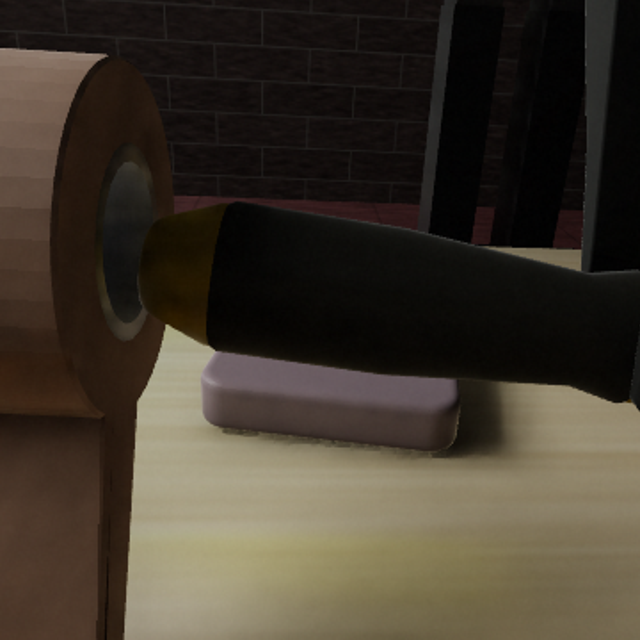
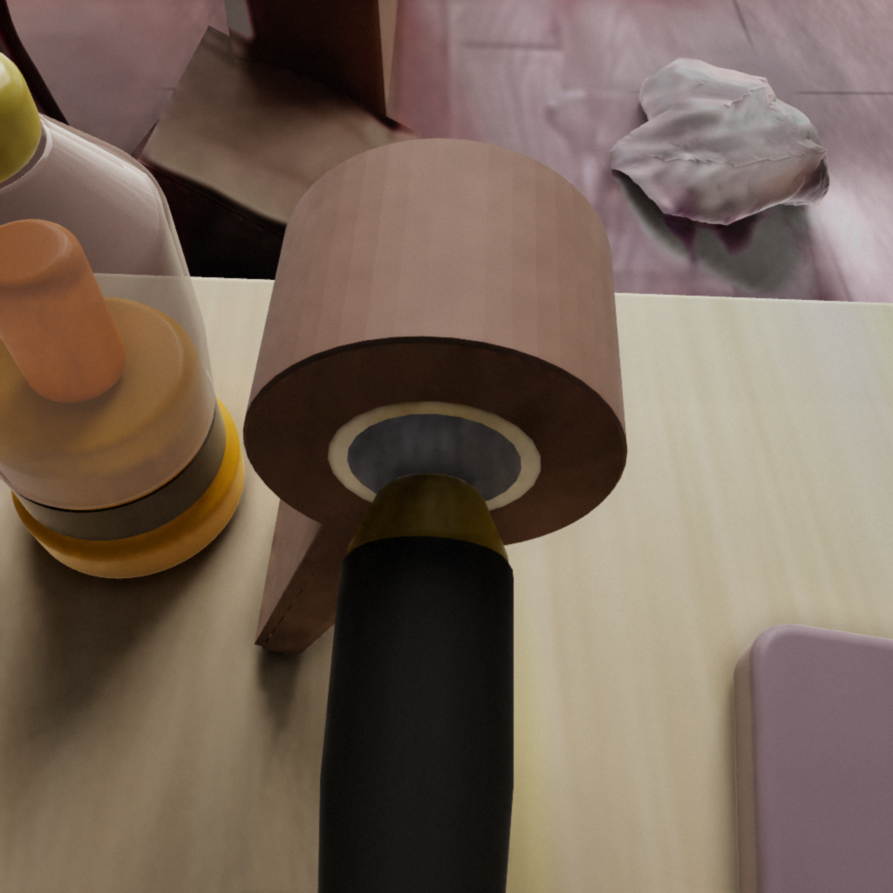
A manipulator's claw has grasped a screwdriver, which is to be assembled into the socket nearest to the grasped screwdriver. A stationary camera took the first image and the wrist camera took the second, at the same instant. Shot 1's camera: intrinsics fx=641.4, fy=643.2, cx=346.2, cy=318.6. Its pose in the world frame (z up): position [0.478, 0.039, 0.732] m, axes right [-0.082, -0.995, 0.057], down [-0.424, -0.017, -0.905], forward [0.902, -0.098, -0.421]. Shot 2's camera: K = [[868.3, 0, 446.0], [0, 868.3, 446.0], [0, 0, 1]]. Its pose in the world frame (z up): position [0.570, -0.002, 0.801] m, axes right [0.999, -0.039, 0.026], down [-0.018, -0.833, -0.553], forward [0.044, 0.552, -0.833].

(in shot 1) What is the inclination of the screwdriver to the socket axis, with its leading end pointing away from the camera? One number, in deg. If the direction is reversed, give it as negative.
-3
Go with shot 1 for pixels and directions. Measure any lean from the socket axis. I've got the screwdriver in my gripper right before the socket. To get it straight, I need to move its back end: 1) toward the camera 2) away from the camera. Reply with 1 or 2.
1
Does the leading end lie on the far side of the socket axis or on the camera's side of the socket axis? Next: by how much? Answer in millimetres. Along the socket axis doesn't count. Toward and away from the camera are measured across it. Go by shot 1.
0.7 mm to the far side
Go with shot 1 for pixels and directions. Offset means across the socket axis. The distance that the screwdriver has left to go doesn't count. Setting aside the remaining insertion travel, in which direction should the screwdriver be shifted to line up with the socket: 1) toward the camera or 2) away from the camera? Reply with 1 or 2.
1
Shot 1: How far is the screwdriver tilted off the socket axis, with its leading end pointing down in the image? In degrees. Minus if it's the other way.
-6
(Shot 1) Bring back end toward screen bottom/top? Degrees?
Toward screen top, 6°
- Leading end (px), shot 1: (142, 263)
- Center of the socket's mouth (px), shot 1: (131, 243)
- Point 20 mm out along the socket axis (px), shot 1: (263, 250)
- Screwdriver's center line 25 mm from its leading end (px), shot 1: (304, 288)
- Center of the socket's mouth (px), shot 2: (434, 464)
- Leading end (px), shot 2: (431, 485)
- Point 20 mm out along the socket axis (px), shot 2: (425, 599)
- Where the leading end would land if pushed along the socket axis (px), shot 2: (431, 475)
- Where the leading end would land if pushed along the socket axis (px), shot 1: (132, 262)
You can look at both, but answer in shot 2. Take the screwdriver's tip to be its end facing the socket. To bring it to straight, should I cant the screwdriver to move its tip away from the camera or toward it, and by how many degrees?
Tip away from the camera, 7°
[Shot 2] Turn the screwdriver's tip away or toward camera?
away
